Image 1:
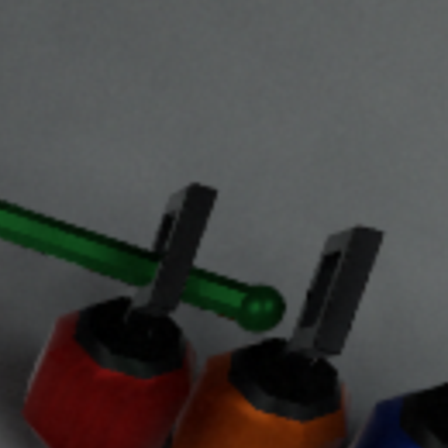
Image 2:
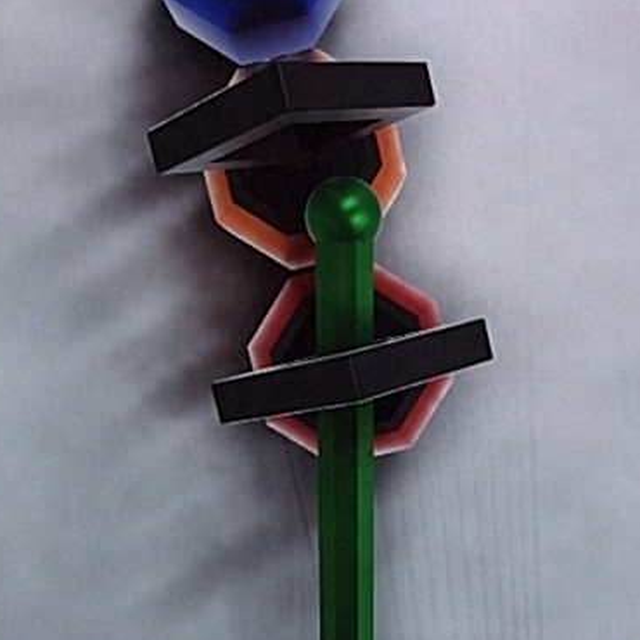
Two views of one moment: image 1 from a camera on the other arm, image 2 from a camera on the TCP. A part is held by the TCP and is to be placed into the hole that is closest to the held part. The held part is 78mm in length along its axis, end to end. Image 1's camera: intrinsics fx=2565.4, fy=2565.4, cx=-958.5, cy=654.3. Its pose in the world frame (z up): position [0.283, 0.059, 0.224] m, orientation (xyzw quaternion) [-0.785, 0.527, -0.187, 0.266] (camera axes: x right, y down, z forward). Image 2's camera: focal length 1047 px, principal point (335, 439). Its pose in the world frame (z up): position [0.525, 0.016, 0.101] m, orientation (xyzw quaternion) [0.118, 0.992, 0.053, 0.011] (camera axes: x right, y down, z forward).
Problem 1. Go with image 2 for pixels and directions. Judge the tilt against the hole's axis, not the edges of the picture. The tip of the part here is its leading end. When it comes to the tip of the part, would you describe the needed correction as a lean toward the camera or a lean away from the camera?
Away
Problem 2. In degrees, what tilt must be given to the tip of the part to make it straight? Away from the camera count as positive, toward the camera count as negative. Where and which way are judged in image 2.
+5°
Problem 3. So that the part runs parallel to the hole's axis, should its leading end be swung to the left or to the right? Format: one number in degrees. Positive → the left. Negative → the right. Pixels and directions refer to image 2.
13
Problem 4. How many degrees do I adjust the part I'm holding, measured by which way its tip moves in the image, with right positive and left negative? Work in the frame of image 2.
-13°
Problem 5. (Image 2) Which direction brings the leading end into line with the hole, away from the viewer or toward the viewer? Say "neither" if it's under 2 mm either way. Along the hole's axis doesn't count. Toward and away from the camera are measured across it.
Toward
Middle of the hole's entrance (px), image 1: (320, 290)
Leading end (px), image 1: (283, 317)
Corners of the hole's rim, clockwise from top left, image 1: (325, 255), (342, 250), (315, 326), (298, 329)
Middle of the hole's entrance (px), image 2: (296, 140)
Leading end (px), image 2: (343, 175)
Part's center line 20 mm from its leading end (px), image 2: (345, 459)
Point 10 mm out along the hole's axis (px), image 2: (331, 288)
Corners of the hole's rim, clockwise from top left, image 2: (209, 161), (291, 122), (383, 118), (300, 154)
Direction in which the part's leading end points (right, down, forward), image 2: [-0.01, -0.98, -0.19]
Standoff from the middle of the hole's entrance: 2.6 mm
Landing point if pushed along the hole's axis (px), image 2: (334, 137)
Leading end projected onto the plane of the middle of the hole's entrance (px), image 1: (308, 323)
